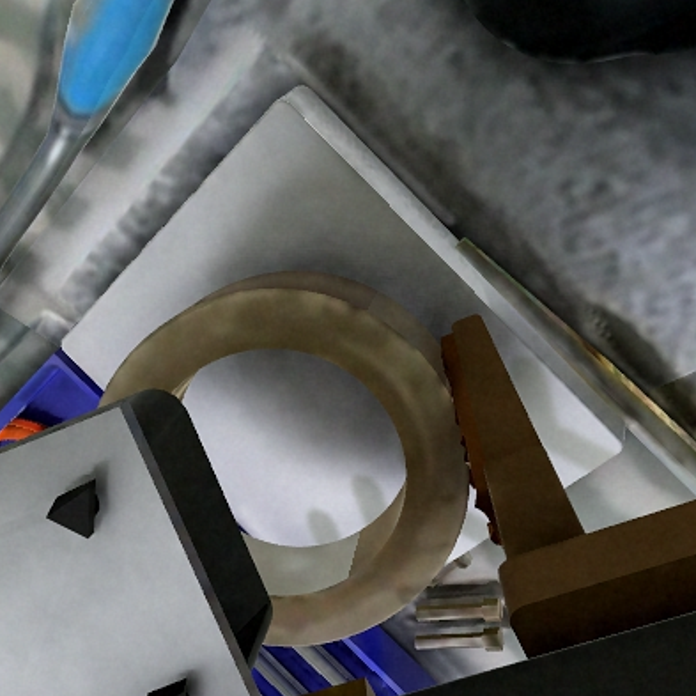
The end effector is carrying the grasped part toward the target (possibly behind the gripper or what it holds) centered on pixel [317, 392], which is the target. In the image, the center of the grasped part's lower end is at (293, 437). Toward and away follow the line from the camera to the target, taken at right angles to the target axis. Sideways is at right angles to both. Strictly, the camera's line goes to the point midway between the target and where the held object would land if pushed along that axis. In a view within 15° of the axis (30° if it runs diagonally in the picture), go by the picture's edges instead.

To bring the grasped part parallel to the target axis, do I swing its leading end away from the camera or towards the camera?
Towards
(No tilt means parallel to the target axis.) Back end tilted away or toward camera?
toward
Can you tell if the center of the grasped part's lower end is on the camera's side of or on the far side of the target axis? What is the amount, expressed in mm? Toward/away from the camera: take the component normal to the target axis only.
Far side, 0.1 mm
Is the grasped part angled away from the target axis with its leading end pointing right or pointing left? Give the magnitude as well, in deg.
Left, 1 deg
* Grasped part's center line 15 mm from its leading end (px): (276, 466)
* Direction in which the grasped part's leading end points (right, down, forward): [0.22, -0.23, 0.95]
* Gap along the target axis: 14.9 mm
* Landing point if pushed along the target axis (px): (320, 395)
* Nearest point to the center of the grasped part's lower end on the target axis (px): (289, 434)
